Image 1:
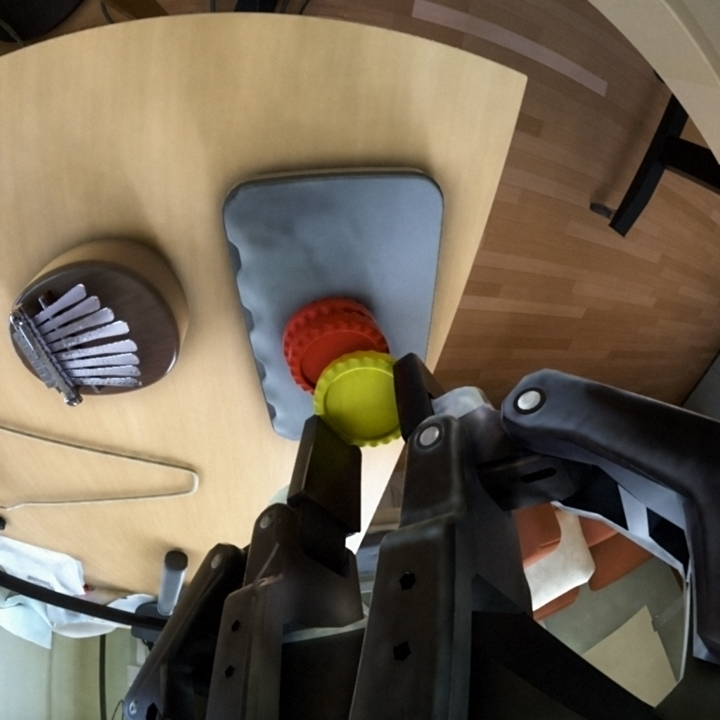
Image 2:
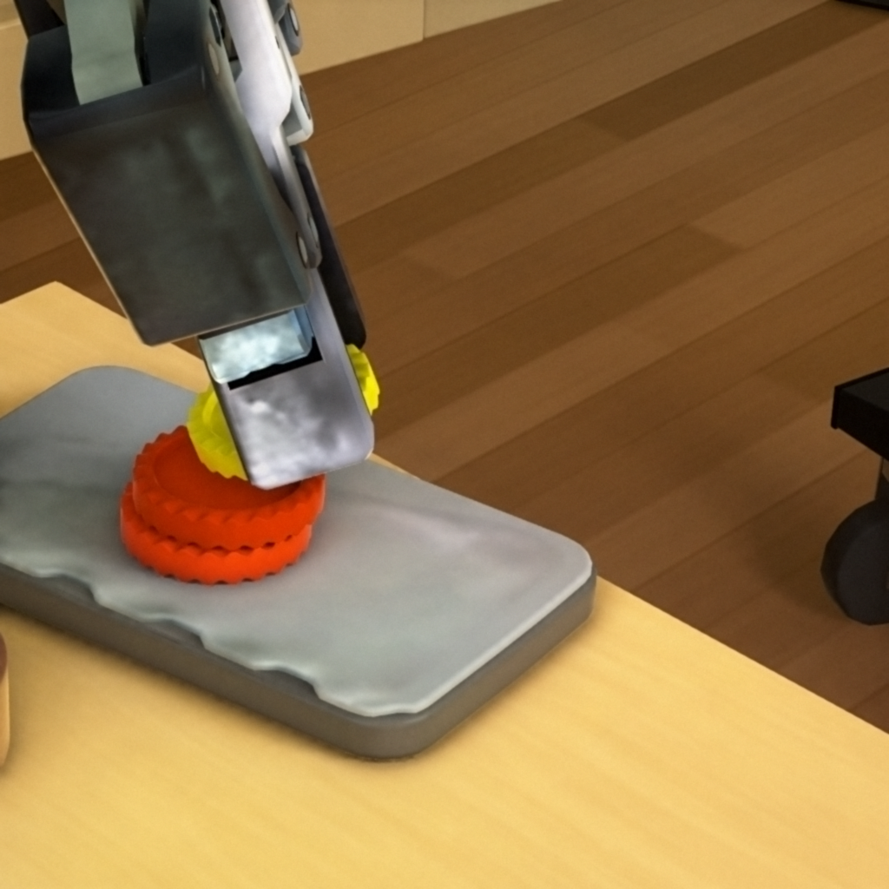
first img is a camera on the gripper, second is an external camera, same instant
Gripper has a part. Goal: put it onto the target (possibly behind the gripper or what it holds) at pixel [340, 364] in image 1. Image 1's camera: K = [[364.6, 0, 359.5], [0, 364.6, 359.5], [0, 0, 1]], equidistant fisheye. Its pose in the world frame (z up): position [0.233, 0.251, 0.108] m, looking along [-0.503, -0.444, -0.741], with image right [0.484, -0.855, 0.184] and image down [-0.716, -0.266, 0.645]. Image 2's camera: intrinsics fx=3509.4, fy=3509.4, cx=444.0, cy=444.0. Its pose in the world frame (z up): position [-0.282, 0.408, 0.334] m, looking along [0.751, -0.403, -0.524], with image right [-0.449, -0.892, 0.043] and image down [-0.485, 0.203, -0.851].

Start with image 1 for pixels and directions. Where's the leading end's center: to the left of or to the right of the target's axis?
right
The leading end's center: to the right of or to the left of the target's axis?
right
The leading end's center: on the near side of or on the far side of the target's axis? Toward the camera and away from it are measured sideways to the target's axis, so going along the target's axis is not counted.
far side
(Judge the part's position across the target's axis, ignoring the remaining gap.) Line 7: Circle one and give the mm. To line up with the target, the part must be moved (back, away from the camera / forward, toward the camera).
Forward, toward the camera, 8.2 mm
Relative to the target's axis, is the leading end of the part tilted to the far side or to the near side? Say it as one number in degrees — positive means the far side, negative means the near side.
18
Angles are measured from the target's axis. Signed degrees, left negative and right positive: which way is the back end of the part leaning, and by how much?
-10°
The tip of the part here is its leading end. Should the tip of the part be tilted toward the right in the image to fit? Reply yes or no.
no
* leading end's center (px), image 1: [366, 396]
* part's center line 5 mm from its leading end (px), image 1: [366, 404]
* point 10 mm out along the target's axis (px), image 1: [345, 386]
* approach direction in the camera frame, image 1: [-0.18, -0.65, 0.74]
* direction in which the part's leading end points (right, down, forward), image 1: [0.04, -0.42, 0.90]
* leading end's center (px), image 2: [288, 422]
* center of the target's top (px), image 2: [229, 467]
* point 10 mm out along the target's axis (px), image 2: [229, 416]
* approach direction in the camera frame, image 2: [-0.04, 0.85, 0.52]
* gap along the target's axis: 8.2 mm
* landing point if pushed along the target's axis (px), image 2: [288, 464]
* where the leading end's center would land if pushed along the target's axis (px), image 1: [361, 378]
